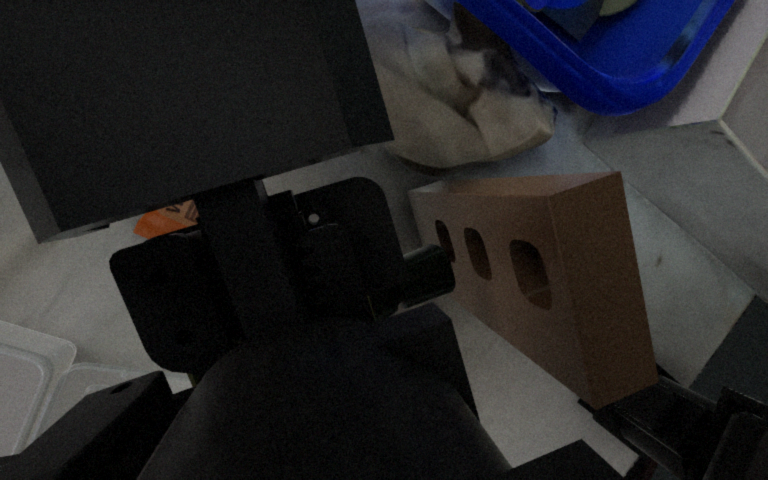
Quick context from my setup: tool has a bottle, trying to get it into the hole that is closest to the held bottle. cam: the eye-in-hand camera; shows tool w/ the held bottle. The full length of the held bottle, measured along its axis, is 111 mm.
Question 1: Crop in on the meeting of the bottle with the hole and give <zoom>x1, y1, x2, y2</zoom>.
<zoom>330, 170, 510, 350</zoom>
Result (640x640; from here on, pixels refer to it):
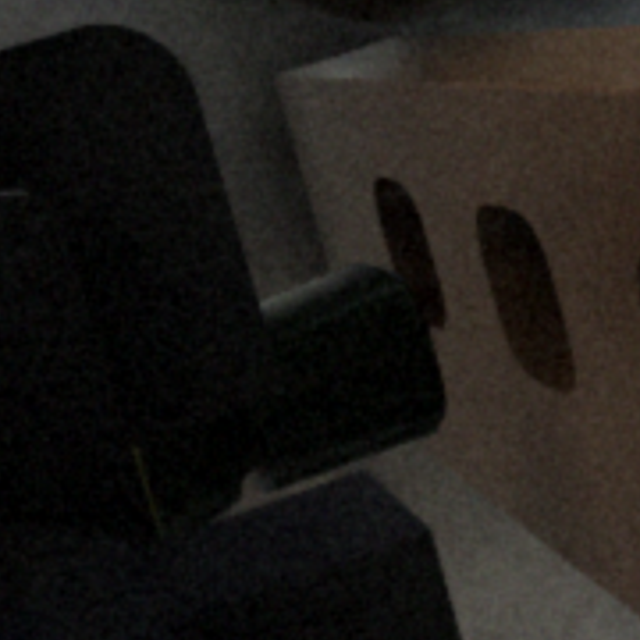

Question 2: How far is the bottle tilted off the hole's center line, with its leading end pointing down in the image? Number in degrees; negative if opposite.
-1

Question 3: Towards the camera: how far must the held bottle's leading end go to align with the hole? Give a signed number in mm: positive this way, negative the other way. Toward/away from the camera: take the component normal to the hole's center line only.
-1.7

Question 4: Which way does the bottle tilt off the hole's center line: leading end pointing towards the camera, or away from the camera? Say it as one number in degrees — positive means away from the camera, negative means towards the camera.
7

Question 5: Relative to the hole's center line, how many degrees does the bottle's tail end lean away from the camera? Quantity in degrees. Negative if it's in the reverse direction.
-7

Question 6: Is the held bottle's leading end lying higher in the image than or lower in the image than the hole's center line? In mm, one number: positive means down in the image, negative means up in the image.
0.4

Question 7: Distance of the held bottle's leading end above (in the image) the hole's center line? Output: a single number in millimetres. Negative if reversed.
-0.4

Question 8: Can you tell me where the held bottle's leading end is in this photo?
[404, 343]

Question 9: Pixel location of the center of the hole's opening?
[523, 297]

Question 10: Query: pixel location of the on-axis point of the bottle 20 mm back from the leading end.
[265, 396]

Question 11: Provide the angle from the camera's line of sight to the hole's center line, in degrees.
70°

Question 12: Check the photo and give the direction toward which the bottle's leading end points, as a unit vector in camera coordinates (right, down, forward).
[0.91, -0.31, 0.26]

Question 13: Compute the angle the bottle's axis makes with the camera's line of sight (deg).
68°

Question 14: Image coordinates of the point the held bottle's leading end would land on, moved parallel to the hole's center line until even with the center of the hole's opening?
[529, 298]
